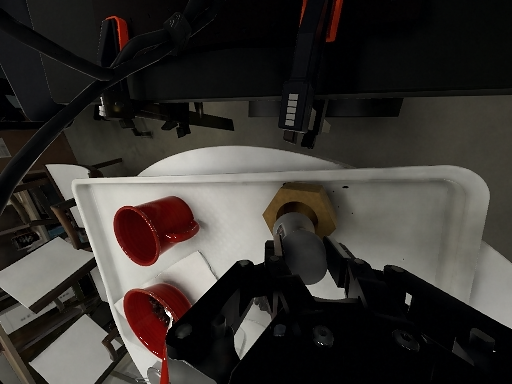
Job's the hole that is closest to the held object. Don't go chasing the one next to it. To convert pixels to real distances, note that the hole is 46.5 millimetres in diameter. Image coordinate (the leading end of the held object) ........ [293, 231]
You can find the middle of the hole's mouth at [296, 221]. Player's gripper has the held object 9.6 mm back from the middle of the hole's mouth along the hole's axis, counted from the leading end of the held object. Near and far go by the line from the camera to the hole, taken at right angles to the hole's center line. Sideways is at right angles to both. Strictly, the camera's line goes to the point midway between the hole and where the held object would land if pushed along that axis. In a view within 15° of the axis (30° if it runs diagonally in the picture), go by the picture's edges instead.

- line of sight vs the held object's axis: 23°
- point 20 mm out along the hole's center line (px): [291, 229]
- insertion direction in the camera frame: [0.41, -0.26, 0.88]
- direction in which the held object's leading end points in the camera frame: [0.04, -0.17, 0.98]
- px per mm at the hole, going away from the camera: 0.8
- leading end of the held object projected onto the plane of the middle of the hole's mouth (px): [295, 228]
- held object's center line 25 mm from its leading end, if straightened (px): [287, 243]
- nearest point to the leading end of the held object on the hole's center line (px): [294, 225]
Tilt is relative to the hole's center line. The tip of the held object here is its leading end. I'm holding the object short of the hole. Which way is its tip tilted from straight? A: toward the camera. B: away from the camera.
B
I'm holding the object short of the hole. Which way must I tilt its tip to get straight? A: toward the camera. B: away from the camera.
A
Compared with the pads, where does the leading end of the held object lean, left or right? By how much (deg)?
0°
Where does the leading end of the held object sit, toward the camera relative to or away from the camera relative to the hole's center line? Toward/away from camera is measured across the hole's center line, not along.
away
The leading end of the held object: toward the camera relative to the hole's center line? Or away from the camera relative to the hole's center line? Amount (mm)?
away, 7.8 mm
